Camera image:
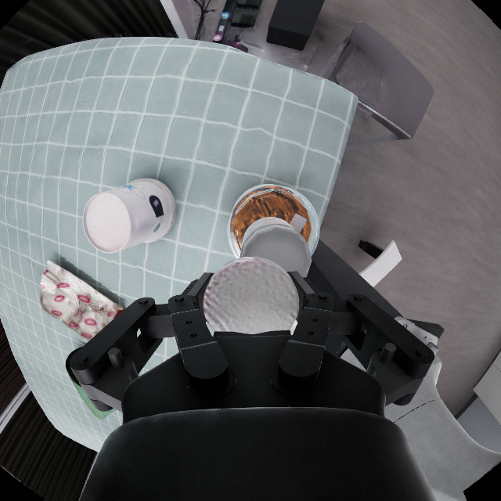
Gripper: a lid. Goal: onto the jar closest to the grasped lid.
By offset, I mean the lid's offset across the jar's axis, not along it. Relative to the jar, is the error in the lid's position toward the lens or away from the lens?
Away from the lens

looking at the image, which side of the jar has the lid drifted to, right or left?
left

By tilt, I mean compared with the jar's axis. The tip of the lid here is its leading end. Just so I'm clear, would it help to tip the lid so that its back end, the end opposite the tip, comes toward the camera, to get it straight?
No

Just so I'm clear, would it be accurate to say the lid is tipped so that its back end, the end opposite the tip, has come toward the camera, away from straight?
Yes
